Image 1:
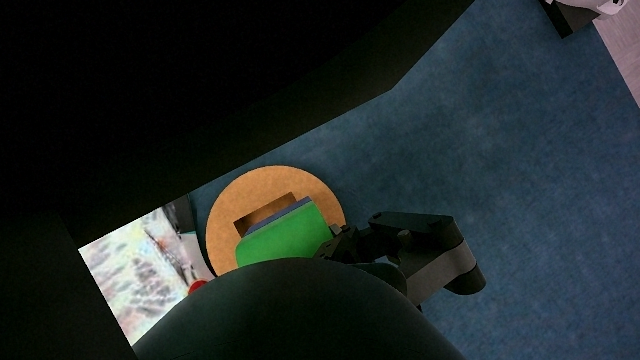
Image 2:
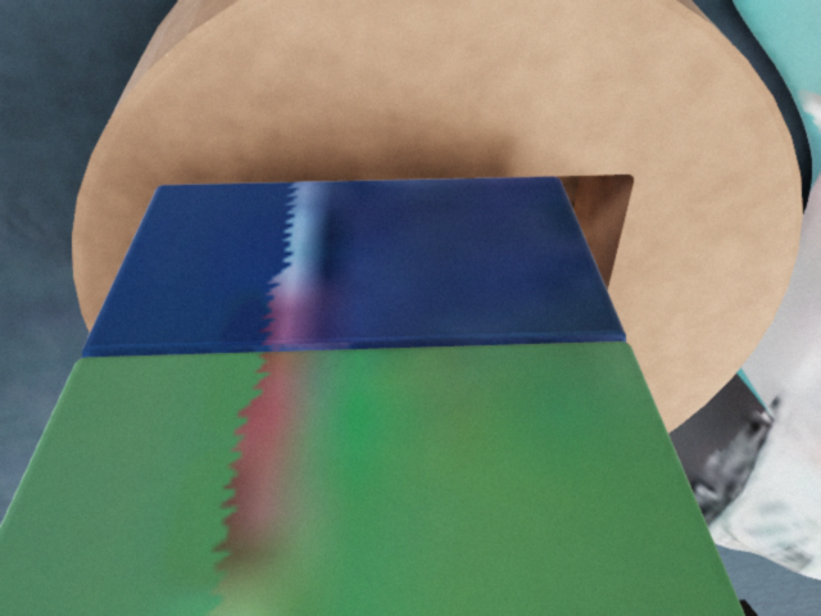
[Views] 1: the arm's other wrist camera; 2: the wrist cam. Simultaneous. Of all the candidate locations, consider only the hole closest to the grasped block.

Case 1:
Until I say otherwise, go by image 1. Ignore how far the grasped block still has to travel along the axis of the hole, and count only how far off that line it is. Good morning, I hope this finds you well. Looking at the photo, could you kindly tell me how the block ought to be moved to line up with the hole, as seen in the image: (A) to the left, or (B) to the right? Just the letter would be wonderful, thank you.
A
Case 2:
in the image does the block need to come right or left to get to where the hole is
left
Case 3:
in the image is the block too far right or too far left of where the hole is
too far right
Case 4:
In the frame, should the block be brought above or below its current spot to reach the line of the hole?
Above
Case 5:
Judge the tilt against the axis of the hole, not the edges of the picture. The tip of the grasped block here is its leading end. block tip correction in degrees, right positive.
2
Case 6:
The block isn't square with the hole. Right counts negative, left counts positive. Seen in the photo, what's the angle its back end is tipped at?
-2°
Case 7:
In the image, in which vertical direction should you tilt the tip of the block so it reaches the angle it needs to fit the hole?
Down
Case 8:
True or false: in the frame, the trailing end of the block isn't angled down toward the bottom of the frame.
False
